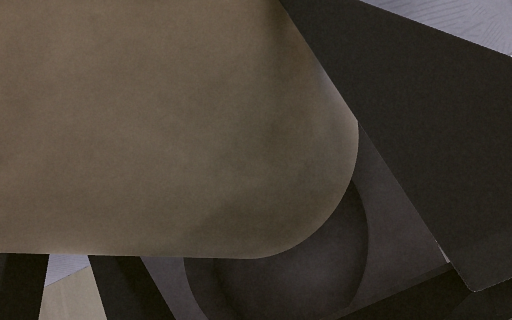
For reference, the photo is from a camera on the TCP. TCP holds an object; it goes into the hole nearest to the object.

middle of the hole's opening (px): [263, 236]
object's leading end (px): [252, 148]
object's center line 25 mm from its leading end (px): [210, 126]
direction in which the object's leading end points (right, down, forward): [0.50, 0.24, 0.83]
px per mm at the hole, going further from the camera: 2.4
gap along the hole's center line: 17.4 mm
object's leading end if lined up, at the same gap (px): [238, 231]
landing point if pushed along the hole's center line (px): [276, 160]
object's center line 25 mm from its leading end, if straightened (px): [209, 125]
